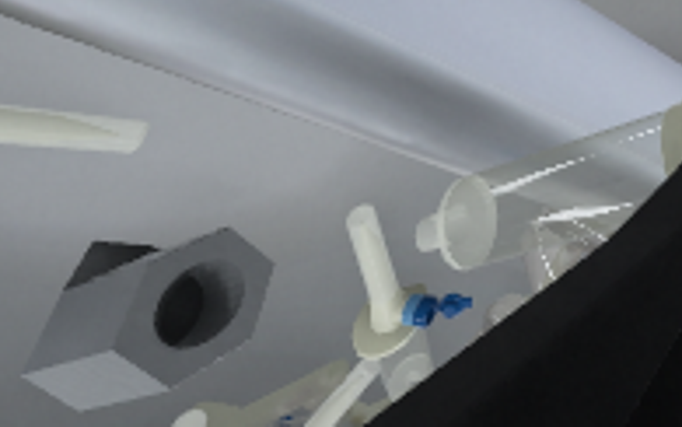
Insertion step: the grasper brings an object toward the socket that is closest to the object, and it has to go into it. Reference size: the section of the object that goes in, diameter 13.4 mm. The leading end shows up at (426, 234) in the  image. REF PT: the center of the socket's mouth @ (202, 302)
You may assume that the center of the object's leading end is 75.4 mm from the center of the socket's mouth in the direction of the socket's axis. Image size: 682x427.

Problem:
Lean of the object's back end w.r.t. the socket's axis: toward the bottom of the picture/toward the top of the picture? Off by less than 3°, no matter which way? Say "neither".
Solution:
neither

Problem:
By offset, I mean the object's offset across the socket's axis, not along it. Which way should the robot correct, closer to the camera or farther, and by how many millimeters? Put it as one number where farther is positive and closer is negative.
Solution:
+6.4 mm

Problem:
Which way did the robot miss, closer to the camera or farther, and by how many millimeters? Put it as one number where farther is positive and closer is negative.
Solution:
-6.4 mm

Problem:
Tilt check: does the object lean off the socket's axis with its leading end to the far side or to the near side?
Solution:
near side

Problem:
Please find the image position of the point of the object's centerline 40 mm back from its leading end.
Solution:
(660, 163)

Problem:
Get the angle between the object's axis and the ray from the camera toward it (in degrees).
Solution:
52°

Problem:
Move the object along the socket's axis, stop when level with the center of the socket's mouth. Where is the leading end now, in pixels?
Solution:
(162, 312)

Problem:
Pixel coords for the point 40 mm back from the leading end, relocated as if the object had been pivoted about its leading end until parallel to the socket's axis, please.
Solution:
(627, 174)

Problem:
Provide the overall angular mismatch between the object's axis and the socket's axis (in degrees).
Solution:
14°
